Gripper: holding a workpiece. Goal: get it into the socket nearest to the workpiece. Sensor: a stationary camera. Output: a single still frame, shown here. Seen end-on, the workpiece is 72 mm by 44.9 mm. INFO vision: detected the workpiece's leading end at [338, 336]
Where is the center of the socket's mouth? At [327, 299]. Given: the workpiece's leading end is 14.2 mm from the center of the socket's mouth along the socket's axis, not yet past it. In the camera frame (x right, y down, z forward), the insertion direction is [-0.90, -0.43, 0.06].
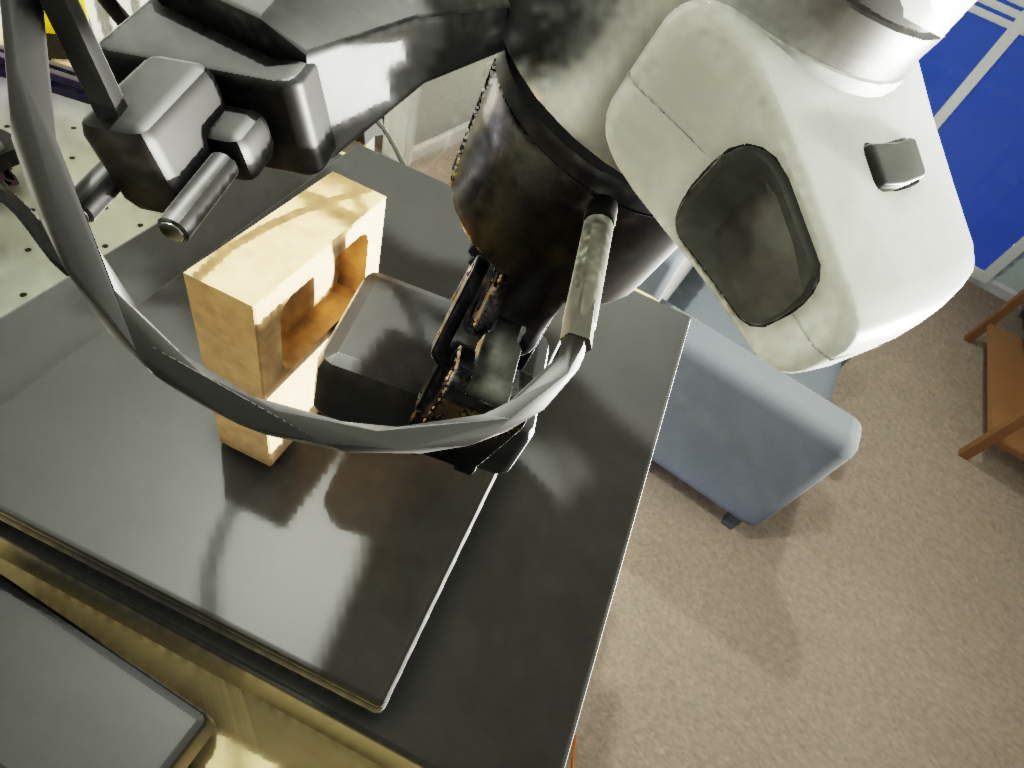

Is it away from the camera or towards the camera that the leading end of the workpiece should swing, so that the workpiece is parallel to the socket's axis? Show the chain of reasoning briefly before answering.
If it were straight, the workpiece would be seen about 69° from end-on
It's seen about 80° from end-on
Its back end leans 80 - 69 = 11° away from the camera, so its leading end points towards the camera
So: Away
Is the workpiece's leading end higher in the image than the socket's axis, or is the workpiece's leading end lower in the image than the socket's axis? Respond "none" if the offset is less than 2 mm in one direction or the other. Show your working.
Leading end at [338, 336], socket at [327, 299]
Gap along the axis ≈ 14.2 mm
Pushed straight in, it lands at [313, 324]
Its miss has a component of 28.7 px down in the image
Scale that way ≈ 1.98 px/mm
Offset = 28.7 / 1.98 = 14.5 mm
So: Lower
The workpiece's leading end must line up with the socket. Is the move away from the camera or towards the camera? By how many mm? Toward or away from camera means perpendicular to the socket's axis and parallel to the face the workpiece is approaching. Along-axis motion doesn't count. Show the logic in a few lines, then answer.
Leading end at [338, 336], socket at [327, 299]
Gap along the axis ≈ 14.2 mm
Pushed straight in, it lands at [313, 324]
Its miss has a component of 1.7 px towards the camera
Scale that way ≈ 0.83 px/mm
Offset = 1.7 / 0.83 = 2.0 mm
So: Away, 2.0 mm
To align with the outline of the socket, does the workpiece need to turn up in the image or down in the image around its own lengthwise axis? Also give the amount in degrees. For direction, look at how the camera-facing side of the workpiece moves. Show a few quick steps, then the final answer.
Across its leading end, its midline runs from [312, 382] to [360, 297]
Matched to the socket, that would run from [312, 382] to [360, 297]
So it's rolled about 0°
So: 0 degrees
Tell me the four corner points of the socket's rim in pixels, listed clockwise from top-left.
[279, 306], [369, 228], [363, 295], [283, 375]
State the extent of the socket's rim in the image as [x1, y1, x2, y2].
[279, 228, 369, 375]
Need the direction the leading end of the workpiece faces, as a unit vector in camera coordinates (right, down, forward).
[-0.93, -0.34, -0.14]
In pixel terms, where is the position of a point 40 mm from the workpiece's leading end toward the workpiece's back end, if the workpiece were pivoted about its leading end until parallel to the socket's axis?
[408, 371]
